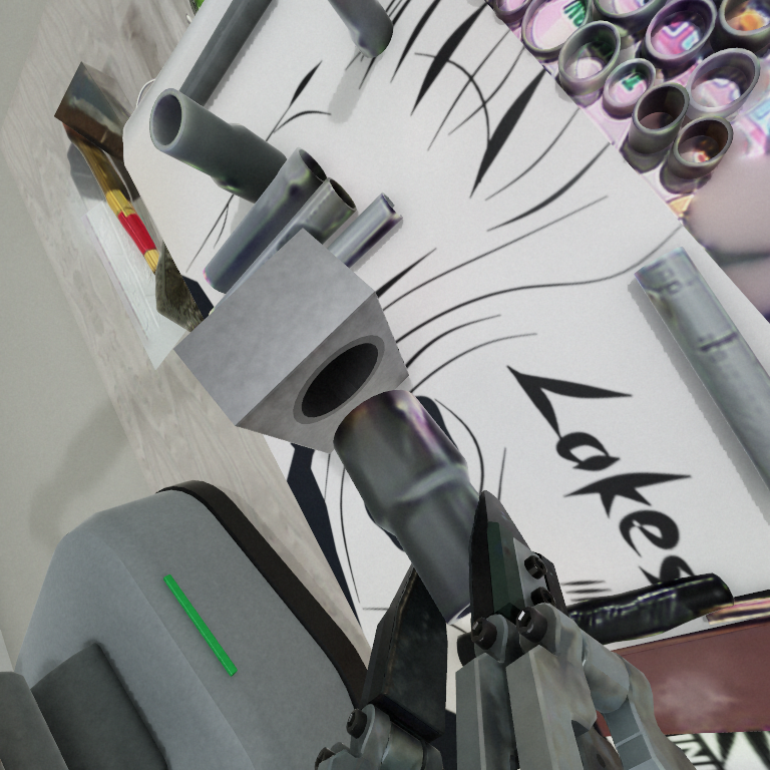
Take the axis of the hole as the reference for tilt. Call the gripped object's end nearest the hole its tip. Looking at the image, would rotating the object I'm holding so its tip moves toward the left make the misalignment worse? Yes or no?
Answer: No

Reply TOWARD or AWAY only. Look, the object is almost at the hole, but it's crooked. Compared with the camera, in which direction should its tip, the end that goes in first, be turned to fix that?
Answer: TOWARD

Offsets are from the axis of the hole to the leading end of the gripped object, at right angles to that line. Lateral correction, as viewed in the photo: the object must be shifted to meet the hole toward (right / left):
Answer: Right
